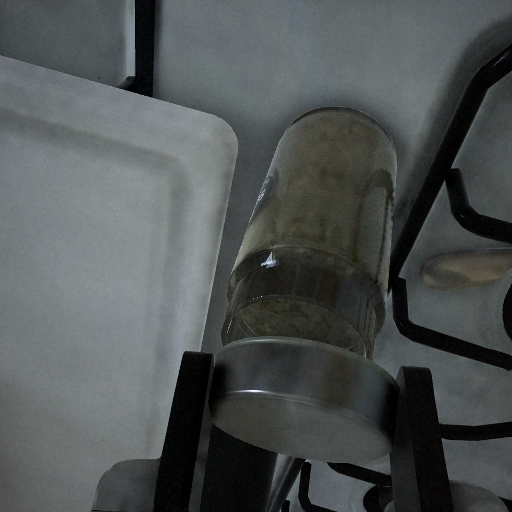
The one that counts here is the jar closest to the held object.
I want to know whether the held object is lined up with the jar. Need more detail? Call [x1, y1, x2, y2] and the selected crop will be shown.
[110, 212, 410, 512]
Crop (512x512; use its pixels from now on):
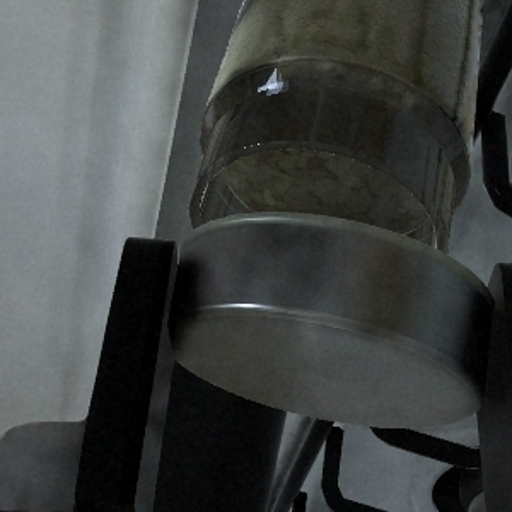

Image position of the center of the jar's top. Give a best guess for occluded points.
(315, 235)

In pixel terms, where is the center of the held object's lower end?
(334, 283)

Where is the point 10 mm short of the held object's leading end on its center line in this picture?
(321, 350)

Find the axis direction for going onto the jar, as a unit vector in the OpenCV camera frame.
[0.22, -0.66, 0.72]

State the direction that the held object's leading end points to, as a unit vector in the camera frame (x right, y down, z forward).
[0.21, -0.82, 0.53]

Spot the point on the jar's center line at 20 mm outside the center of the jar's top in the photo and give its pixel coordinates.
(289, 352)

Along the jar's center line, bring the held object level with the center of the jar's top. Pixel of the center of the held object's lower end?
(339, 252)

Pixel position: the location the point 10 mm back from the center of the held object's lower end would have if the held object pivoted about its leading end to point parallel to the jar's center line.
(322, 343)

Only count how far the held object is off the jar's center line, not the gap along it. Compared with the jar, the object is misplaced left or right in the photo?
Right

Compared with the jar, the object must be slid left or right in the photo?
Left

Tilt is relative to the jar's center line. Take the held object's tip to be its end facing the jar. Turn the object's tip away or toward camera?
away

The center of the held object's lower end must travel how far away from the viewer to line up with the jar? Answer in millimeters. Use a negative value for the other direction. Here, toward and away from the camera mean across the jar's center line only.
-2.8

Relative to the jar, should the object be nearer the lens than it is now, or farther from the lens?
Nearer
